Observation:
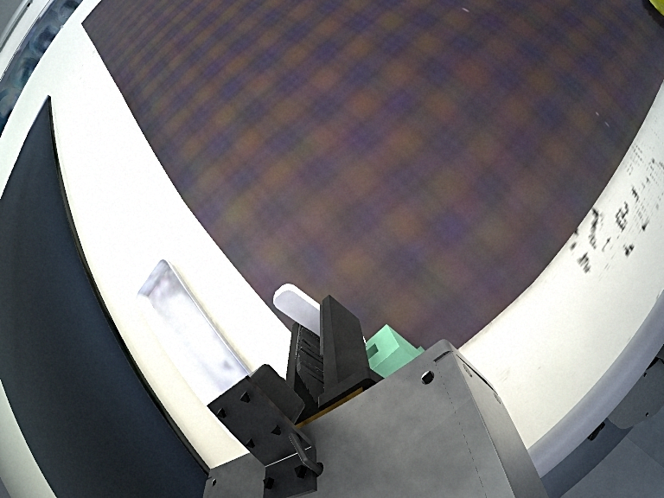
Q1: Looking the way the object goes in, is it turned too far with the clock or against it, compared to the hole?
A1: With it
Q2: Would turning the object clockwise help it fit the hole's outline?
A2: No.
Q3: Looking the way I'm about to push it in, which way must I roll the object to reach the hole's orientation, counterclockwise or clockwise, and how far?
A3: Counterclockwise, 7°.
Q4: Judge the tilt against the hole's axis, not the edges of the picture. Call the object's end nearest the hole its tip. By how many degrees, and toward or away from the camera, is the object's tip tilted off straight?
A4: 2 degrees, away from the camera.
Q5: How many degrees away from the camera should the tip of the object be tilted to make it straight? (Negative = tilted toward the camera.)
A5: -2°
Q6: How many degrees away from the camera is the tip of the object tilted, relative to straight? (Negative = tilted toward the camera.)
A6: 2°
